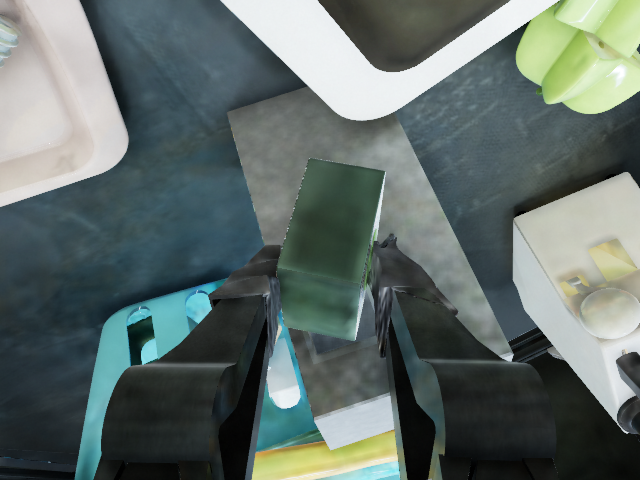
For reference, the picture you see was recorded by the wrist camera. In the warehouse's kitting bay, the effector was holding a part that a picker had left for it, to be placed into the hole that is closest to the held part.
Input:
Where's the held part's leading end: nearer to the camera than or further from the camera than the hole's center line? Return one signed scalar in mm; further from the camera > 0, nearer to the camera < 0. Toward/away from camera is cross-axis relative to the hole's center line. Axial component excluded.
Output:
0.2
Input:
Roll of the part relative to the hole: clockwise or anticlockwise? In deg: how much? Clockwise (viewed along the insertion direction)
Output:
Clockwise, 29°
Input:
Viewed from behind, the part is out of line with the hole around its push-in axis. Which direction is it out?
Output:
Clockwise
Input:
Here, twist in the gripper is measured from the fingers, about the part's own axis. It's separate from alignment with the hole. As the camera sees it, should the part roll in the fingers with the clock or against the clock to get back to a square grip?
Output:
against the clock
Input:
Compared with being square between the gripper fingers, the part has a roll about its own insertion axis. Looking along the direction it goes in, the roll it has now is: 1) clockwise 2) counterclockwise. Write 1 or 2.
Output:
1
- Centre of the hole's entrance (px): (333, 290)
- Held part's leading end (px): (332, 281)
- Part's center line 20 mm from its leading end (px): (333, 249)
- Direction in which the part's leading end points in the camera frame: [0.01, 0.52, 0.86]
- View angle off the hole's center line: 27°
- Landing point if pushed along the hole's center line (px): (334, 289)
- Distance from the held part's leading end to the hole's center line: 0.5 mm
